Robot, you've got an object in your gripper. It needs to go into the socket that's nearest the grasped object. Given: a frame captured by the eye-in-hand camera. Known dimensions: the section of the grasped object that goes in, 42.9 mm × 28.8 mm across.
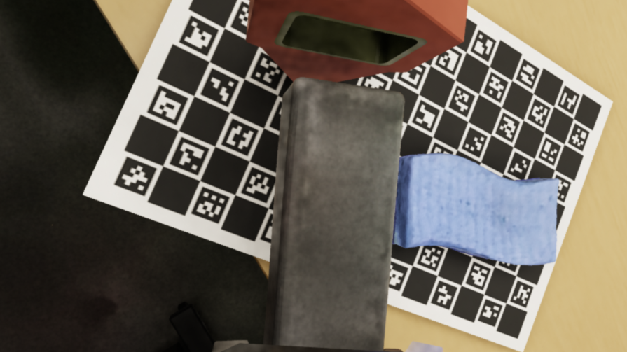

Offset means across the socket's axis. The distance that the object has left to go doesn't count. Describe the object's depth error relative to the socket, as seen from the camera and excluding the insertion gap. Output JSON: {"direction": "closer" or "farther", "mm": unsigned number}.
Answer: {"direction": "farther", "mm": 5.3}
